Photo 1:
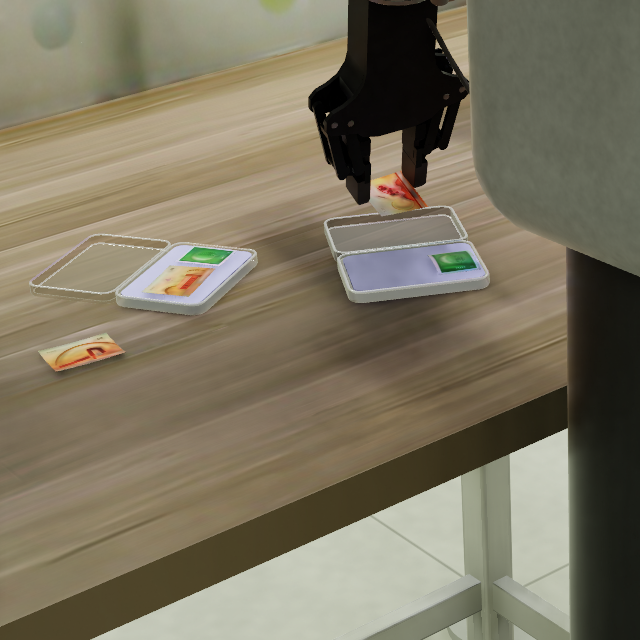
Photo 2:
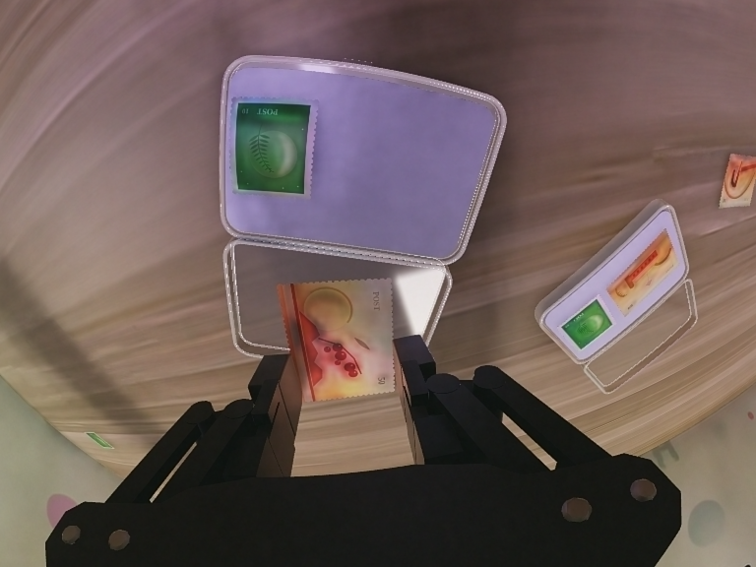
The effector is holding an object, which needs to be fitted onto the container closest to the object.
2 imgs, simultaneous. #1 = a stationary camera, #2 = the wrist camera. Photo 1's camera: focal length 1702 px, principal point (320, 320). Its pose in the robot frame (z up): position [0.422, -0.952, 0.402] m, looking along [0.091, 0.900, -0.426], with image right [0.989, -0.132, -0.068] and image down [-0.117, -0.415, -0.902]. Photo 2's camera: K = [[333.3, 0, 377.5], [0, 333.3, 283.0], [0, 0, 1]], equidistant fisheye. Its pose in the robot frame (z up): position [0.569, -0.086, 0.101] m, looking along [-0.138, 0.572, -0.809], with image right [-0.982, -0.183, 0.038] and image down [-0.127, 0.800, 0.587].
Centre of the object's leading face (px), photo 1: (391, 195)
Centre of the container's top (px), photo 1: (403, 247)
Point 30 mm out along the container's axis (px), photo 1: (400, 200)
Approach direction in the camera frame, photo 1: [0.07, 0.90, 0.43]
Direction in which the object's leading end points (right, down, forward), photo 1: [0.05, 0.79, 0.62]
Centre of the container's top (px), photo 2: (340, 251)
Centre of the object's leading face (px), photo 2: (340, 344)
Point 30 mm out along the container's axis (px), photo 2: (334, 311)
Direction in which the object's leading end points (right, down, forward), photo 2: [-0.09, -0.40, 0.91]
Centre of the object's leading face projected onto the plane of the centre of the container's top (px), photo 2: (344, 285)
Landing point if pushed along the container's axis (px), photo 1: (394, 239)

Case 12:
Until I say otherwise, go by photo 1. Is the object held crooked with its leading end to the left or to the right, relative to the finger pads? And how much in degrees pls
Can't tell exactly from this view: probably between 43° left and 29° right. I'd look again from closer, or from another side.

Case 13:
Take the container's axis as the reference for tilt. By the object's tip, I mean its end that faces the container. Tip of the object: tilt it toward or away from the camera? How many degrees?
Toward, 13°

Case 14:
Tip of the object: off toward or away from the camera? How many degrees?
Away, 13°

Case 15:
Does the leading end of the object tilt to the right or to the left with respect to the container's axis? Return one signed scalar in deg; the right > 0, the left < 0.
-1

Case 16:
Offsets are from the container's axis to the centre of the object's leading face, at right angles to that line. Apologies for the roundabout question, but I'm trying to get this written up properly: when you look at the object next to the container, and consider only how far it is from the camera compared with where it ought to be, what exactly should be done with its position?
Move it closer to the camera

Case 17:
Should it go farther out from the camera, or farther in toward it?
Farther in toward the camera, 12.9 mm.
